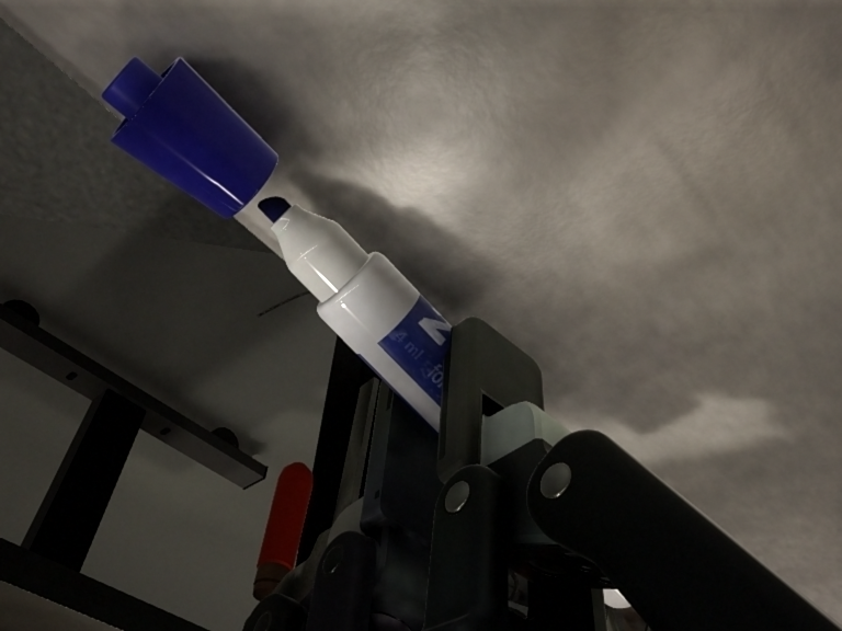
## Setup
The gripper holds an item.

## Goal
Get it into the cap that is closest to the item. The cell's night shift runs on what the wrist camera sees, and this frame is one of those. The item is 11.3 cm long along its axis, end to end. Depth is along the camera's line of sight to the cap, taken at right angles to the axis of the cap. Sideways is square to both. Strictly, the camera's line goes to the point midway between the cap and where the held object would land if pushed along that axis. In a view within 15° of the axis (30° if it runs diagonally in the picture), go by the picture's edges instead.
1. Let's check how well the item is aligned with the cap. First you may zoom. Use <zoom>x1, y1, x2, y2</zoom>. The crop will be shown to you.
<zoom>120, 90, 360, 330</zoom>
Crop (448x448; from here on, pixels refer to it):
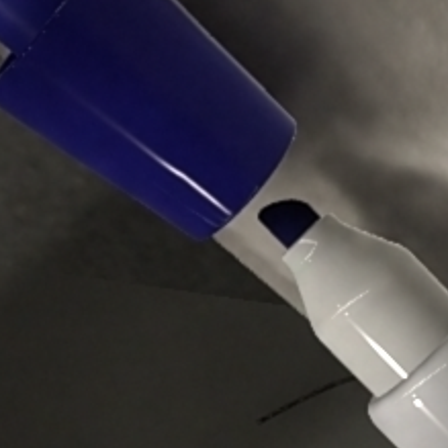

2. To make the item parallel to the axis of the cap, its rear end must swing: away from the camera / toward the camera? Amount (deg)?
Away, 17°

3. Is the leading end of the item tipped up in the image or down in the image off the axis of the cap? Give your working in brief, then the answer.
Leading end at [266, 204]
20 mm back along its center line: [405, 347]
If it were straight, that would be at [409, 323]
The difference has a component of 20.7 px down in the image
At about 9.44 px/mm, that's 20.7 / 9.44 = 2.2 mm
Its rear end leans asin(2.2 / 20) = 6° that way, so its leading end points up in the image
=> Up
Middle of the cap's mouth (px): [245, 180]
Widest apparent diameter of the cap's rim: 135 px
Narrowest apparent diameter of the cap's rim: 30 px
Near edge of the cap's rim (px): [257, 190]
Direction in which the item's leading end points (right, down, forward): [-0.68, -0.71, -0.21]
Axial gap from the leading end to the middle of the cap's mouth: 3.2 mm
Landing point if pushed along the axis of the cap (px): [241, 184]
